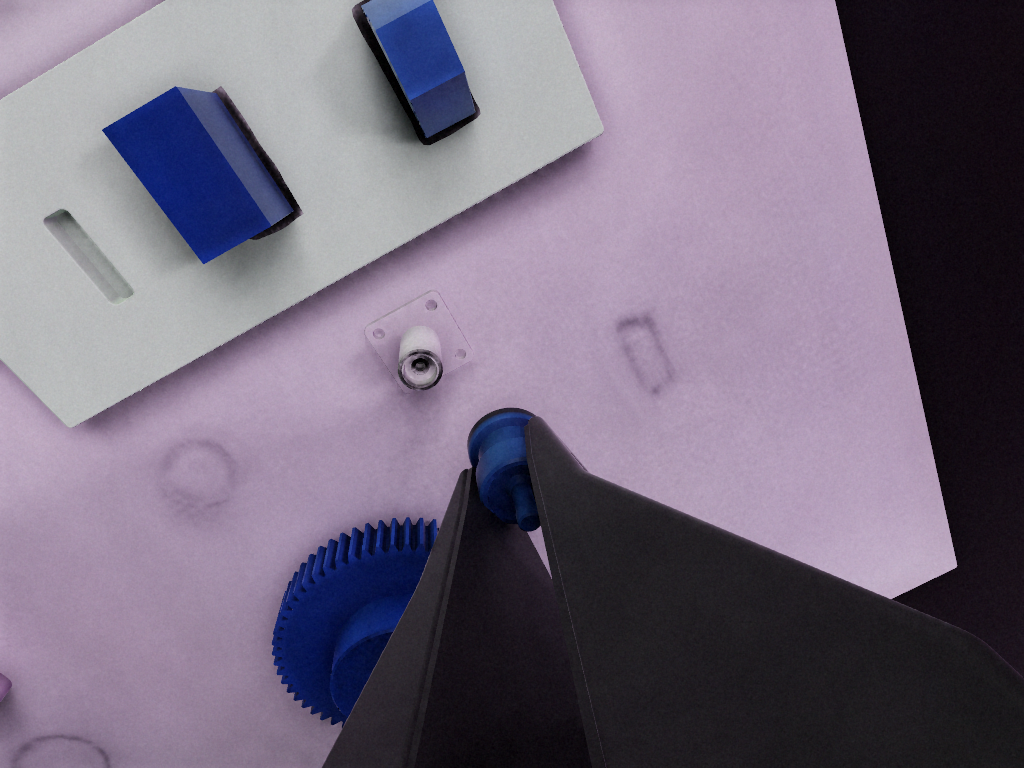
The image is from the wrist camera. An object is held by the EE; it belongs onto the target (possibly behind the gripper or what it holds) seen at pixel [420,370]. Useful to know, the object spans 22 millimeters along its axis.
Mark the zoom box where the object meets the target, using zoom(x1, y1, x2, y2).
zoom(340, 310, 630, 600)
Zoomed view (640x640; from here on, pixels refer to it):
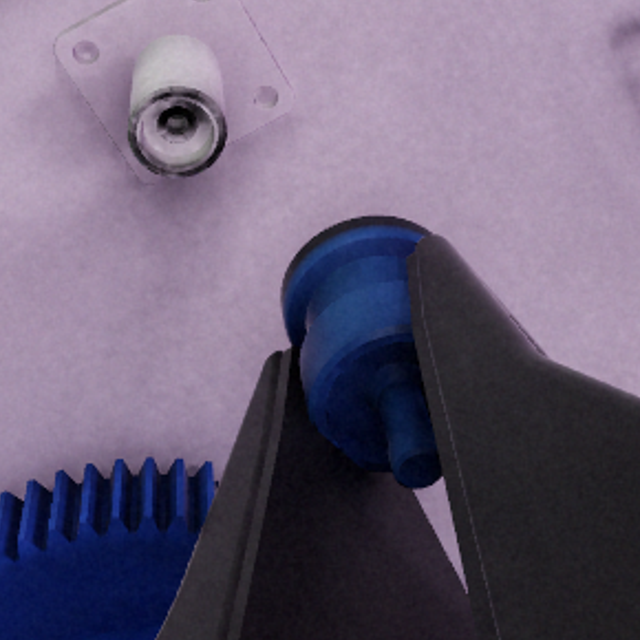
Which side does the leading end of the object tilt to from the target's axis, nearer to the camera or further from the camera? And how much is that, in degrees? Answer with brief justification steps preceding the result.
If it were straight, the object would be seen about 30° from end-on
It's seen about 35° from end-on
Its rear end leans 35 - 30 = 5° further from the camera, so its leading end points nearer to the camera
So: nearer, 5°
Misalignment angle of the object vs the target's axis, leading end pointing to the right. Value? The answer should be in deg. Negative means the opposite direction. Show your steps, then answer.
Leading end at (368,289)
20 mm back along its center line: (414,451)
If it were straight, that would be at (408,431)
The difference has a component of 4.4 px to the right
At about 14.82 px/mm, that's 4.4 / 14.82 = 0.3 mm
Its rear end leans asin(0.3 / 20) = 1° that way, so its leading end points to the left
So: -1
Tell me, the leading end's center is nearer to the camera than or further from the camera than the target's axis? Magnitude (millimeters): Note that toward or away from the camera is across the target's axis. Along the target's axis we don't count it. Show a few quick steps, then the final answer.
Leading end at (368,289), target at (177,134)
Gap along the axis ≈ 12.4 mm
Pushed straight on, it lands at (349,222)
Its miss has a component of 114.2 px further from the camera
Scale that way ≈ 10.48 px/mm
Offset = 114.2 / 10.48 = 10.9 mm
So: further, 10.9 mm
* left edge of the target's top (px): (127,141)
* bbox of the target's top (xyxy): [126, 87, 227, 180]
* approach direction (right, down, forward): [-0.14, -0.39, 0.91]
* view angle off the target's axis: 22°
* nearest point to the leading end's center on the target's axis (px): (177,194)
